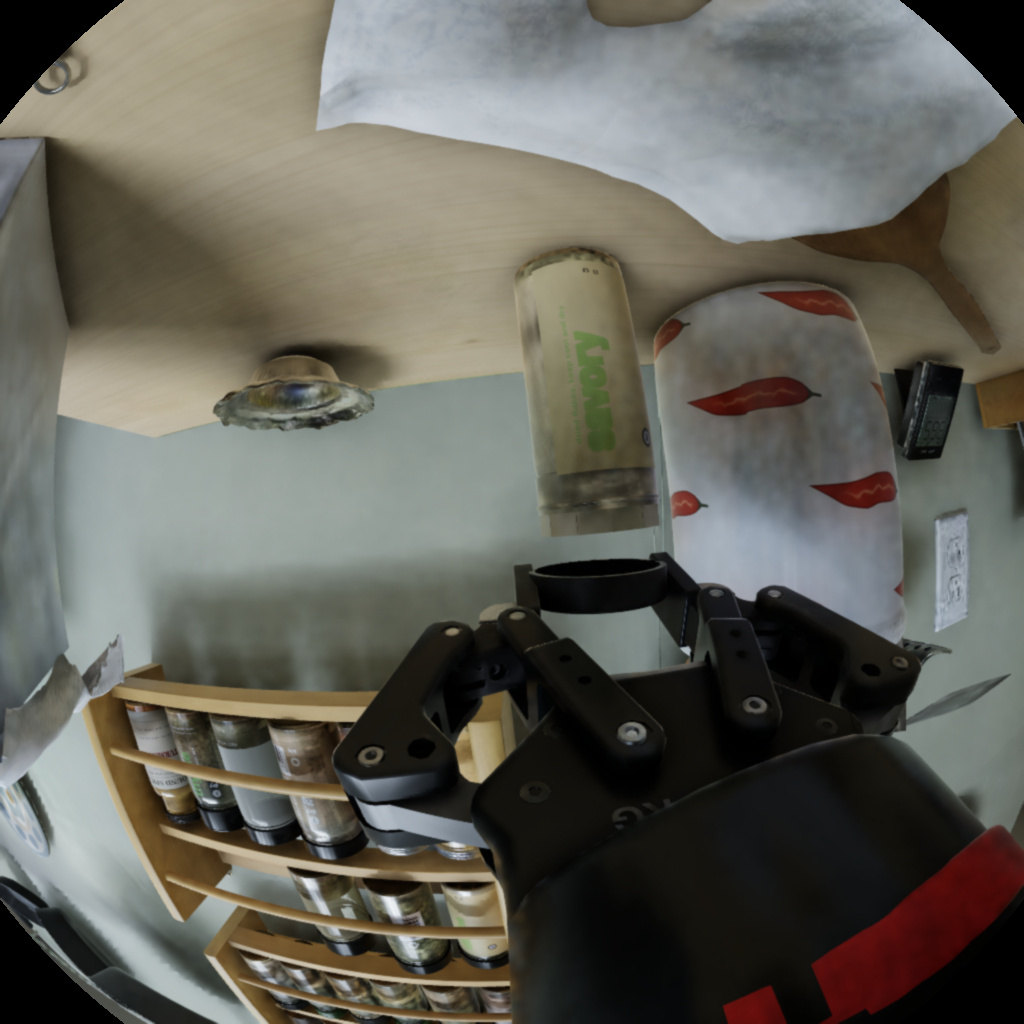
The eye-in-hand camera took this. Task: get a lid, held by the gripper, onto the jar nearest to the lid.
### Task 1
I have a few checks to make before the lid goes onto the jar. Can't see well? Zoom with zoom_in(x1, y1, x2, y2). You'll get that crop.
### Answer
zoom_in(470, 450, 710, 690)
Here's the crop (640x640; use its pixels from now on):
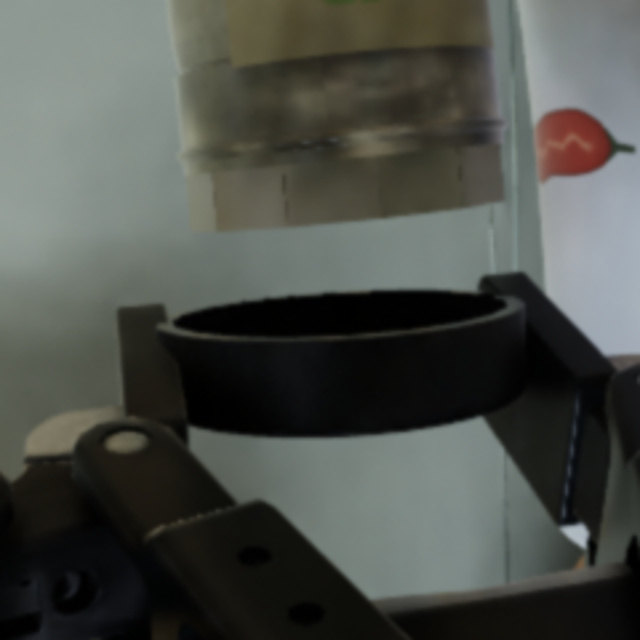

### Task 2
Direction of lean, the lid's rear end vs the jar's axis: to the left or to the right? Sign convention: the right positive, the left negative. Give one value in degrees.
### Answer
-2.2

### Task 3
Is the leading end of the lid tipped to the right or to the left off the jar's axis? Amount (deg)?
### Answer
Right, 2.2°

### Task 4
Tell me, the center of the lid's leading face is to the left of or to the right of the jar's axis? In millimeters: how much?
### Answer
Left, 2.6 mm
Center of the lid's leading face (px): (339, 311)
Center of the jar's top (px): (349, 214)
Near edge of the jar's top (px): (351, 221)
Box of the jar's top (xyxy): [193, 198, 505, 232]
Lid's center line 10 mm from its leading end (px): (342, 384)
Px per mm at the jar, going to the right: 7.2
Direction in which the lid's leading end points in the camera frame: [-0.06, -1.00, 0.01]
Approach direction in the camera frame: [-0.10, -0.99, 0.02]
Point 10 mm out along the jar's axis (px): (356, 286)
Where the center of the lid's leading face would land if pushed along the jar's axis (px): (331, 217)
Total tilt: 2.2°
